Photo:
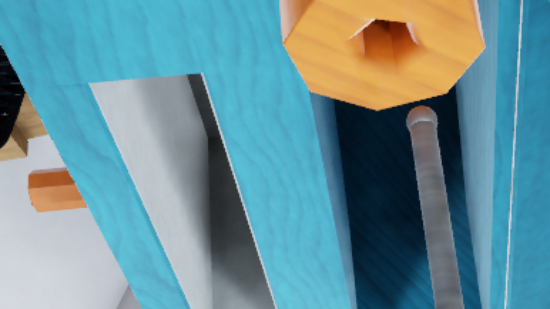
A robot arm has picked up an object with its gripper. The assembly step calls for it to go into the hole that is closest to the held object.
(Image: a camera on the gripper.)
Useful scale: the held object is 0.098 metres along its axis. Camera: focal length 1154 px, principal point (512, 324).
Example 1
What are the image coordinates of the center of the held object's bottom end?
(420, 109)
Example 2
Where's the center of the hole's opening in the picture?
(386, 47)
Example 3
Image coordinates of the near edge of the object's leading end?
(419, 99)
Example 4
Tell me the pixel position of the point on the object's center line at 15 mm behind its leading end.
(436, 217)
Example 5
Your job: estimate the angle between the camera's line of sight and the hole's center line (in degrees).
49
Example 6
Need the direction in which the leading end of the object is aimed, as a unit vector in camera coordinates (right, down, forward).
[-0.15, -0.88, 0.45]
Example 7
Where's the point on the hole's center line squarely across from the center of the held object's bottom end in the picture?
(392, 99)
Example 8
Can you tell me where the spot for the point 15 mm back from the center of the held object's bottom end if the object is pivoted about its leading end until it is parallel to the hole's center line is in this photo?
(434, 217)
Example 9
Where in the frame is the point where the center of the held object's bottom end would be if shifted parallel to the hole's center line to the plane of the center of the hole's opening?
(413, 58)
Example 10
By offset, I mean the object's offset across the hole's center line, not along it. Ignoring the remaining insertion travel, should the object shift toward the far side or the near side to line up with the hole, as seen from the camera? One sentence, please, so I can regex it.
It should shift toward the near side.
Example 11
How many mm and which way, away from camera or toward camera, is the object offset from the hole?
2.4 mm away from the camera.
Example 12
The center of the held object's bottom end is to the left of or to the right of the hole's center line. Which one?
right
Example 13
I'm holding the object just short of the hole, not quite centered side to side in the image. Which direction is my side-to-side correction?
Leftward.
